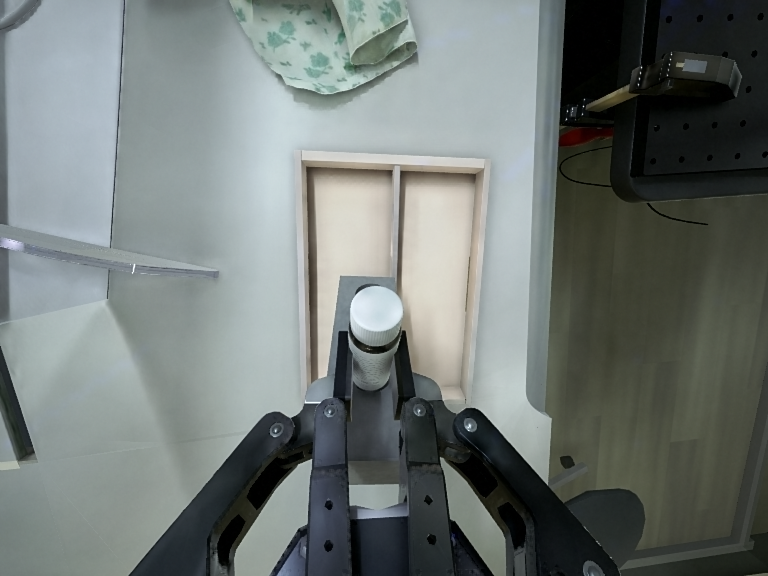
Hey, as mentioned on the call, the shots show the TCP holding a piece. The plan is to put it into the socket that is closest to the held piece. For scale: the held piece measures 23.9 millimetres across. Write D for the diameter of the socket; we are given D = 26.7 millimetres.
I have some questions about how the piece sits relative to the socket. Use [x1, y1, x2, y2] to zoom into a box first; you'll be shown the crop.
[270, 210, 500, 440]
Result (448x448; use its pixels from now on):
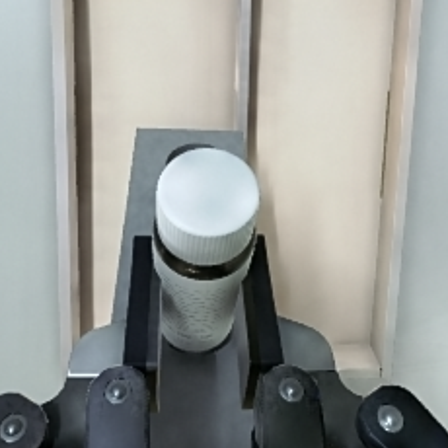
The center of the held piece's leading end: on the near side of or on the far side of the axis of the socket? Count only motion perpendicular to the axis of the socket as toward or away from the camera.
Near side
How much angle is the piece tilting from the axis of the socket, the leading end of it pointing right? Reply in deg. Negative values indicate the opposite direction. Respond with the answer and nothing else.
-0.9
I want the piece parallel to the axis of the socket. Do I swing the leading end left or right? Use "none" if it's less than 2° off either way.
none
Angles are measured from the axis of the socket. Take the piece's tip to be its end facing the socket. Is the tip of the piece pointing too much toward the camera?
No
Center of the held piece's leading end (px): [195, 315]
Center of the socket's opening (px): [197, 316]
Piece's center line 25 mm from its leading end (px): [198, 286]
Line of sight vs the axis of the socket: 31.3°
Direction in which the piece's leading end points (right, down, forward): [-0.07, 0.57, 0.82]
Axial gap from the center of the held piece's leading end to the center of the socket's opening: 3.7 mm
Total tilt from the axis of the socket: 13.0°
